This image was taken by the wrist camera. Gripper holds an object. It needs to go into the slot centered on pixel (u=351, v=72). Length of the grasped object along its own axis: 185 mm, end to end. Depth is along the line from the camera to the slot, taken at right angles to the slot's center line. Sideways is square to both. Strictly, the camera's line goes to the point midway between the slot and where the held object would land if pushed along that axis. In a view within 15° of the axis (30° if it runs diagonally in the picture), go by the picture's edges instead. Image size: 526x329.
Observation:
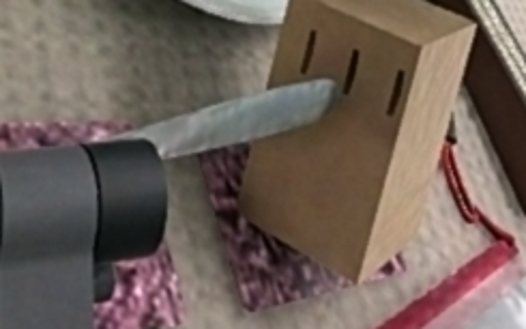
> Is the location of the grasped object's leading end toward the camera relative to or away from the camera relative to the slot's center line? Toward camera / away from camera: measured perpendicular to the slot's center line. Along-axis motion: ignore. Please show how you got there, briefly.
Leading end at (337, 95), slot at (351, 72)
Gap along the axis ≈ 4.2 mm
Pushed straight in, it lands at (344, 92)
Its miss has a component of 14.1 px away from the camera
Scale that way ≈ 2.92 px/mm
Offset = 14.1 / 2.92 = 4.8 mm
Answer: away

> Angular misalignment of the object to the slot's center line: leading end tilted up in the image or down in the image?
down

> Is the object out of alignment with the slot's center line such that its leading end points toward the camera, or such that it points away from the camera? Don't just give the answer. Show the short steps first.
Leading end at (337, 95)
50 mm back along its center line: (208, 128)
If it were straight, that would be at (235, 141)
The difference has a component of 23.0 px away from the camera
At about 3.21 px/mm, that's 23.0 / 3.21 = 7.2 mm
Its rear end leans asin(7.2 / 50) = 8° that way, so its leading end points toward the camera
Answer: toward

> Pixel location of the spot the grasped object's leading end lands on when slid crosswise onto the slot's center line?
(344, 75)
